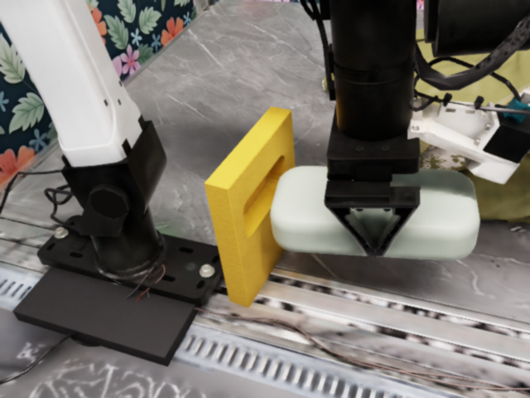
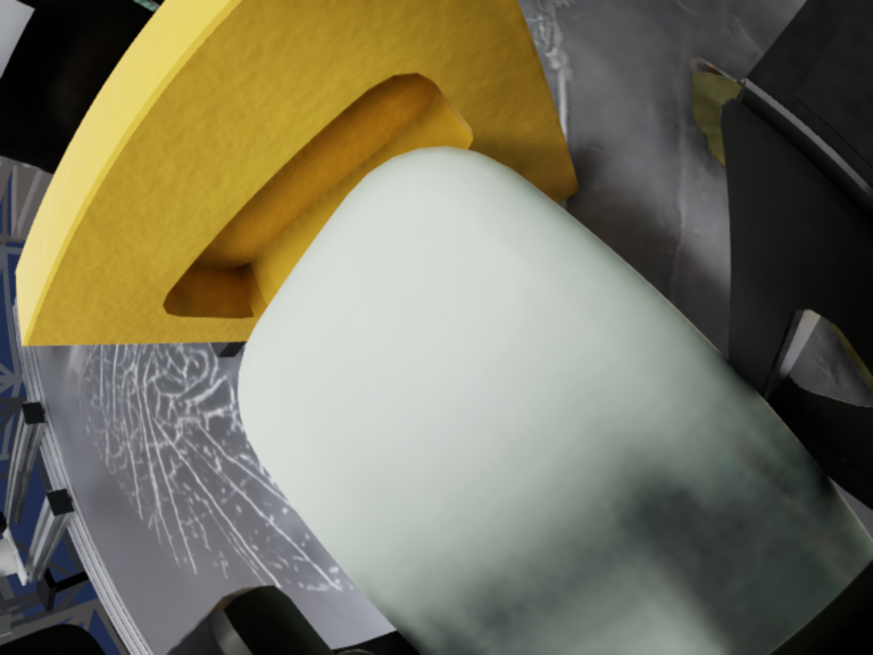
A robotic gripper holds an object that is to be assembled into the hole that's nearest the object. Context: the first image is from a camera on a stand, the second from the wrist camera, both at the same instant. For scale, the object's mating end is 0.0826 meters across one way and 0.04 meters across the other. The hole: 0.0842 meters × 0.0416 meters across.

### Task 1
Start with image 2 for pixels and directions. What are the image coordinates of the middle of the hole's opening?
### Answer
(310, 222)
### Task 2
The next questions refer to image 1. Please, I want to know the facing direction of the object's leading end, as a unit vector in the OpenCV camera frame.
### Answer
[-0.97, -0.04, 0.22]
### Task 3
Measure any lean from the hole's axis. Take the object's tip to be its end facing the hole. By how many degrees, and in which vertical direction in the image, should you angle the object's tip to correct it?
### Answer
12° up
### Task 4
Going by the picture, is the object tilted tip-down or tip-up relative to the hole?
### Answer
tip-down
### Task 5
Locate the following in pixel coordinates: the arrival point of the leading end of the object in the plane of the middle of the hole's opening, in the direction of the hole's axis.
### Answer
(265, 203)
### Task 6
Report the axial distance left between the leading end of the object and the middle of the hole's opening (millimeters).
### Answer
10
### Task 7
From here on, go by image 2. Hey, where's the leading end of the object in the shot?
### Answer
(337, 268)
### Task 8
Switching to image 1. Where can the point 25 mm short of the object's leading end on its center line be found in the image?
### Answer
(302, 207)
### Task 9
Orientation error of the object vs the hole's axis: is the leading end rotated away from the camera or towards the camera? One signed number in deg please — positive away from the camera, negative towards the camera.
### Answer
-10
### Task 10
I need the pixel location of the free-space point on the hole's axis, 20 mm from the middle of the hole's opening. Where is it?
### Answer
(286, 200)
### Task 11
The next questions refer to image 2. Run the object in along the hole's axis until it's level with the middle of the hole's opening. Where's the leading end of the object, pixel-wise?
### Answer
(321, 236)
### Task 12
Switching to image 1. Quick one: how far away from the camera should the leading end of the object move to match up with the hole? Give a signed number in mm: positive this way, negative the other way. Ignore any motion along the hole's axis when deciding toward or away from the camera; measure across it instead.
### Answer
-4
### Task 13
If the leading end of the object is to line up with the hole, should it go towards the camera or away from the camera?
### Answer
Towards
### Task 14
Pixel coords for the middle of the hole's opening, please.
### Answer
(266, 195)
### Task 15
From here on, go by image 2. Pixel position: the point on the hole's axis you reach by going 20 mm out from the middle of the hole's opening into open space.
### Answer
(344, 293)
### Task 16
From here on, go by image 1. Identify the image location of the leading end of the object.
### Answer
(275, 206)
